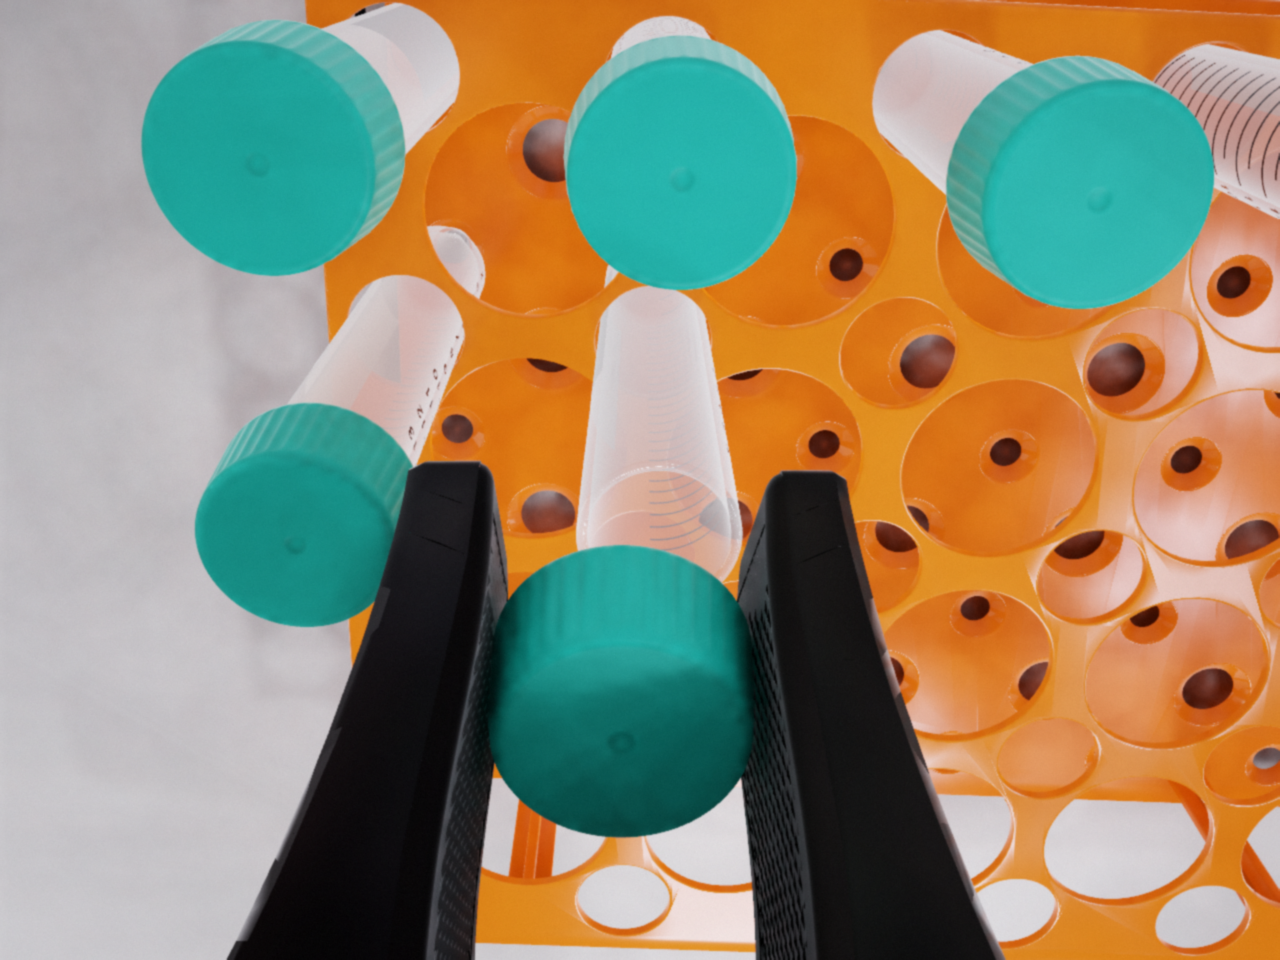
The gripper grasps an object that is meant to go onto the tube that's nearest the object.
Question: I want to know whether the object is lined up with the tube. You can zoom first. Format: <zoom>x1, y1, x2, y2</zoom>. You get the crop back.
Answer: <zoom>390, 400, 840, 850</zoom>
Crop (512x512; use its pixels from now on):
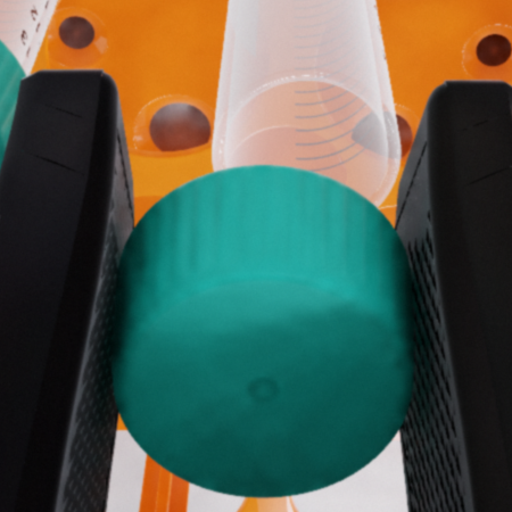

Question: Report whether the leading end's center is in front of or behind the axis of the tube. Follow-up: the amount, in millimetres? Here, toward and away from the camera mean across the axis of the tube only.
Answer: in front, 0.4 mm

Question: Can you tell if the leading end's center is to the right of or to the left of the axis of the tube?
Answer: left

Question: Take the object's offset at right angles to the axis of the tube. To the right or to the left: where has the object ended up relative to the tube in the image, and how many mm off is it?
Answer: To the left, 3.3 mm

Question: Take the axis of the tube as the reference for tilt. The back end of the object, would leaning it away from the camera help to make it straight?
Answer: No

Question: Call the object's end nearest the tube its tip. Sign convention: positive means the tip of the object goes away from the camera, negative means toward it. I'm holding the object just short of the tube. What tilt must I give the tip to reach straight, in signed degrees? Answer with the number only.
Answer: 3.2
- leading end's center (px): (264, 287)
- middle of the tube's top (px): (306, 155)
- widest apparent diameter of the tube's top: 189 px
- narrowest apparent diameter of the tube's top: 166 px
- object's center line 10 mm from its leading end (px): (263, 379)
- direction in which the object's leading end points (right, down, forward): [0.00, -0.48, 0.88]
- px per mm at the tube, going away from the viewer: 10.1
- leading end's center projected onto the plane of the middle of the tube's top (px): (267, 151)
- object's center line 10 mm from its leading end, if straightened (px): (262, 372)
